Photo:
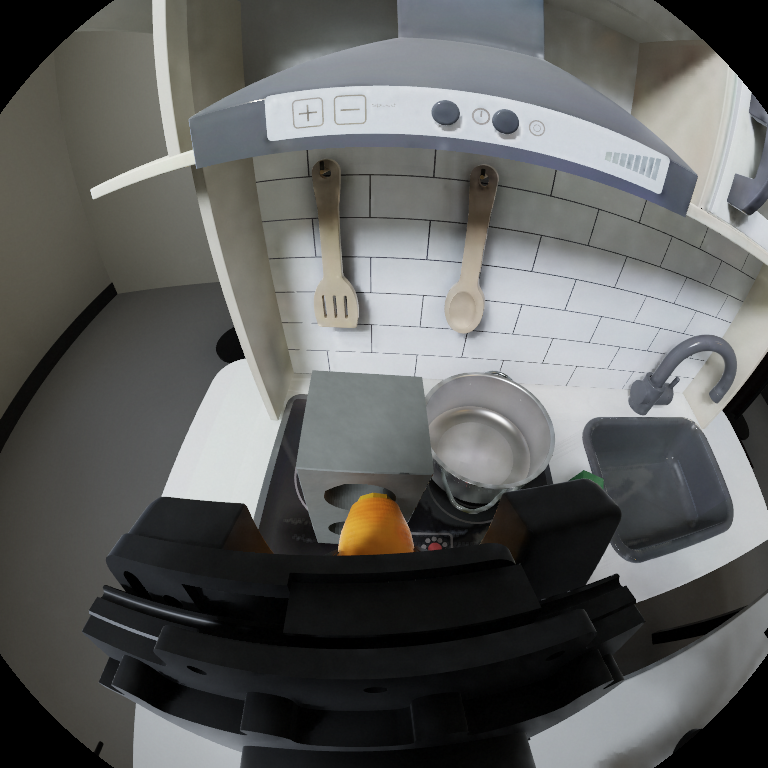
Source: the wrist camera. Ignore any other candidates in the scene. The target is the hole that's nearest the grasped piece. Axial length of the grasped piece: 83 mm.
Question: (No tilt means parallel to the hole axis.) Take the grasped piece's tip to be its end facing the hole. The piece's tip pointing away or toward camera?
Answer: away
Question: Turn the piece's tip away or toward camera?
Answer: toward
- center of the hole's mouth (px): [359, 498]
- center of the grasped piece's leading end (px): [374, 501]
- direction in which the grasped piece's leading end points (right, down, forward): [-0.04, -0.63, 0.78]
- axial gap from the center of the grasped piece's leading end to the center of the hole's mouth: 1.7 mm
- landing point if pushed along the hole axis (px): [374, 498]
